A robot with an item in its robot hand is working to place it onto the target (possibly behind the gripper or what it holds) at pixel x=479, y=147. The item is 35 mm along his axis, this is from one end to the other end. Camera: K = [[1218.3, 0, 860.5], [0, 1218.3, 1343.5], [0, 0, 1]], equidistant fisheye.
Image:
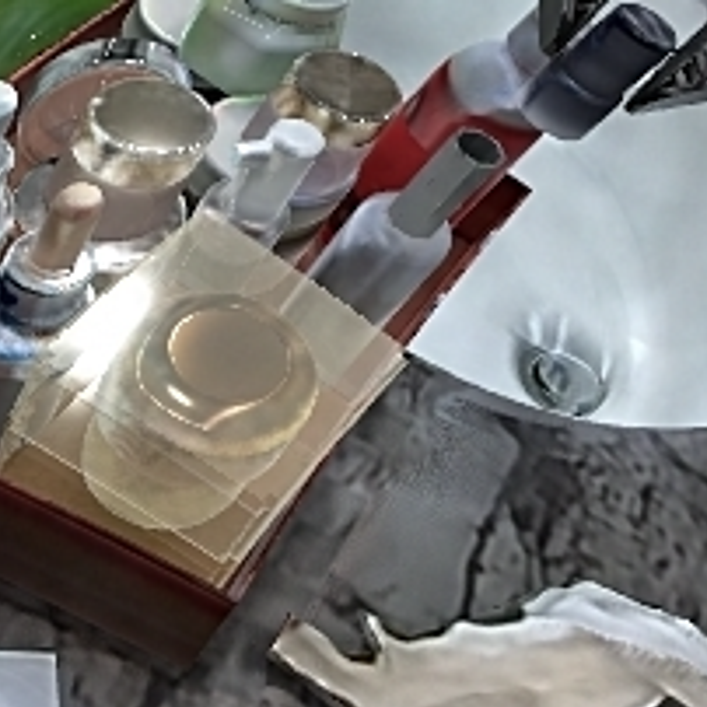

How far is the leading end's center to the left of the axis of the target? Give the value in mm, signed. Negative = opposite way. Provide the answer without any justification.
-7.3
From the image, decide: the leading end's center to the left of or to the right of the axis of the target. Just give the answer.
right
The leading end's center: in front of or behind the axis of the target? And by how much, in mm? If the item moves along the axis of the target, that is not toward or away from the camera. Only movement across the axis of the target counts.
1.3 mm in front
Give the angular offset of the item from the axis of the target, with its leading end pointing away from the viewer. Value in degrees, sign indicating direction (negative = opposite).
-1.2
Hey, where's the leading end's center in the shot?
[552, 113]
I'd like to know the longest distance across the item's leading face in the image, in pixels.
80
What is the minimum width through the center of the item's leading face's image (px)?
40
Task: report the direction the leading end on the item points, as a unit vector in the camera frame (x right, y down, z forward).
[-0.74, 0.02, 0.67]
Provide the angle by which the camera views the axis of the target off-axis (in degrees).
57.1
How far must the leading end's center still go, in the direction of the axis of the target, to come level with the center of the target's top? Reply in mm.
21.7 mm
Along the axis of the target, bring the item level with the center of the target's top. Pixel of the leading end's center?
[499, 165]
